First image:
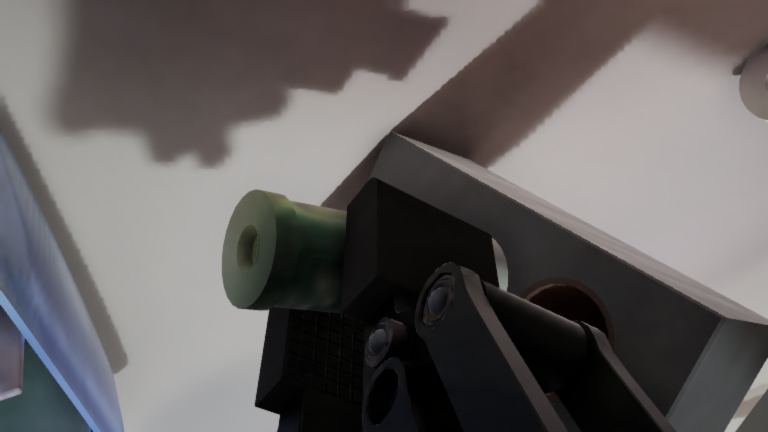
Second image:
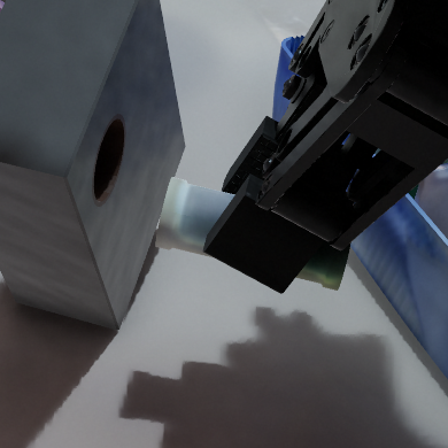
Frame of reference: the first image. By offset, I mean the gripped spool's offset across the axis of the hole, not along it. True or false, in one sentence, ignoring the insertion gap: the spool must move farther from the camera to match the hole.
False, it must not move farther from the camera.

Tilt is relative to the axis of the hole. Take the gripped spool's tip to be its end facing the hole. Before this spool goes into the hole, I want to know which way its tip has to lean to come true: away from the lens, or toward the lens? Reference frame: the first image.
Away from the lens

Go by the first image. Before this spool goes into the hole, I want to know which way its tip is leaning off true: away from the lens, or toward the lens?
Toward the lens

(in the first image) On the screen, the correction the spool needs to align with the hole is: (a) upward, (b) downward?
(b) downward
